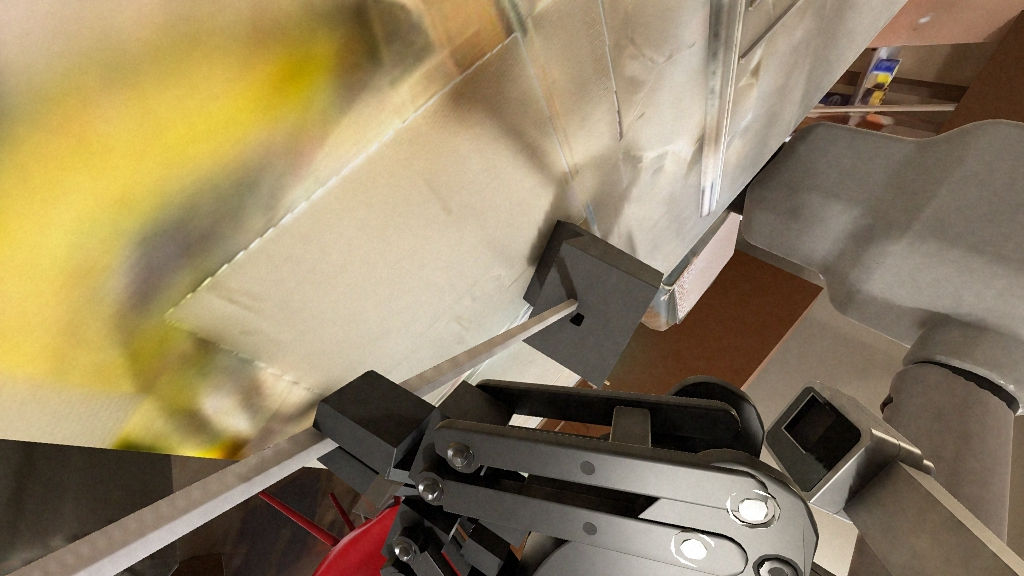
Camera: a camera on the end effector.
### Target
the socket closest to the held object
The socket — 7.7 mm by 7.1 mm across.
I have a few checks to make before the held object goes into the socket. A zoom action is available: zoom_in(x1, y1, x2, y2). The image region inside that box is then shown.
zoom_in(530, 250, 630, 350)
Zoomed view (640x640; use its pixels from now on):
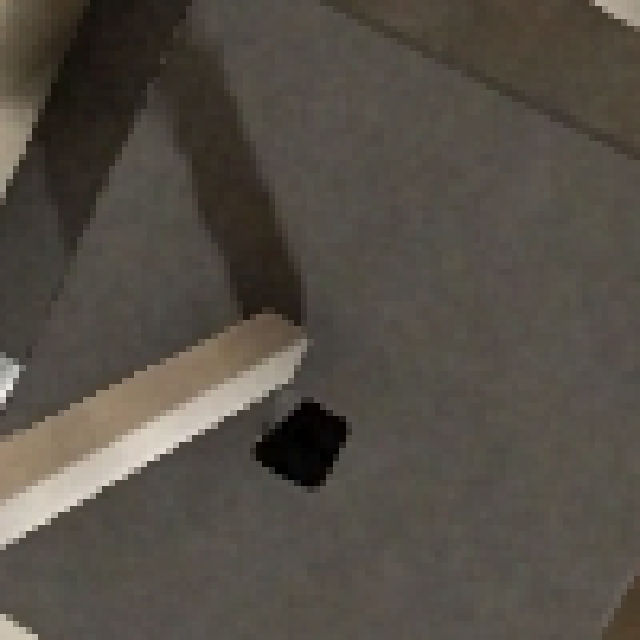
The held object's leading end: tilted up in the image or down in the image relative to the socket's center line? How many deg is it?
1 degree down
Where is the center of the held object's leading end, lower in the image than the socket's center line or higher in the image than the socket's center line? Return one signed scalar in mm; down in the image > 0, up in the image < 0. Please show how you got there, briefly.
Leading end at [275, 347], socket at [300, 440]
Gap along the axis ≈ 3.1 mm
Pushed straight in, it lands at [284, 339]
Its miss has a component of 98.9 px up in the image
Scale that way ≈ 10.87 px/mm
Offset = 98.9 / 10.87 = 9.1 mm
So: -9.1
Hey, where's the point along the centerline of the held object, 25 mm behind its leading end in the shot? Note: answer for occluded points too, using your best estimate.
[164, 406]
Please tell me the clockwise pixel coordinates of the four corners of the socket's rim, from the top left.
[283, 384], [354, 424], [317, 496], [247, 456]
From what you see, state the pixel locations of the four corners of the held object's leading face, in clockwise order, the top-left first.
[264, 307], [311, 334], [285, 386], [239, 359]
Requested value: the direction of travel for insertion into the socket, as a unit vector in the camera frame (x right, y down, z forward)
[0.42, -0.18, 0.89]
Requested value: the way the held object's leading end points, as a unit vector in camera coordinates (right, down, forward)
[0.49, -0.15, 0.86]
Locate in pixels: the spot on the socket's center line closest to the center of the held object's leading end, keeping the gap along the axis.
[291, 449]
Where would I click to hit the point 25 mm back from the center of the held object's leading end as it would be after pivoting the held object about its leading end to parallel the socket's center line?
[189, 417]
